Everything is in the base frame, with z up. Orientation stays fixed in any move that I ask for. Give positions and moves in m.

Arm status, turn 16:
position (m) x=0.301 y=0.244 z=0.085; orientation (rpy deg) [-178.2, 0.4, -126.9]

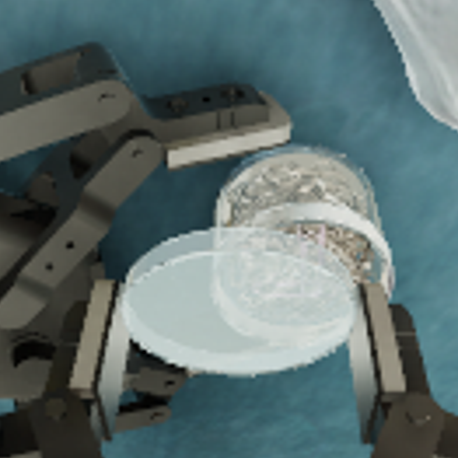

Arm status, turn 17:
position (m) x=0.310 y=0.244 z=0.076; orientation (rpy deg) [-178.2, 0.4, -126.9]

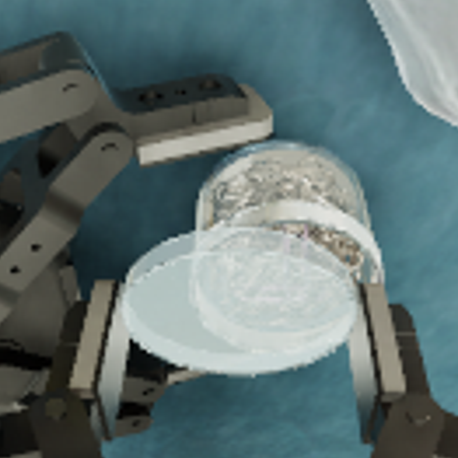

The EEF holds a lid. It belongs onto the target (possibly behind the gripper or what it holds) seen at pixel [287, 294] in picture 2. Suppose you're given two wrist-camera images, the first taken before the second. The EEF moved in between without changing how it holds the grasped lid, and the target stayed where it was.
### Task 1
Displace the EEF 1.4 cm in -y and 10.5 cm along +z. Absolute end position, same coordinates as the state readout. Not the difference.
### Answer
x=0.310 y=0.230 z=0.181
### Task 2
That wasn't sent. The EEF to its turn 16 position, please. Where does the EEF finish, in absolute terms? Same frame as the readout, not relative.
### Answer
x=0.301 y=0.244 z=0.085
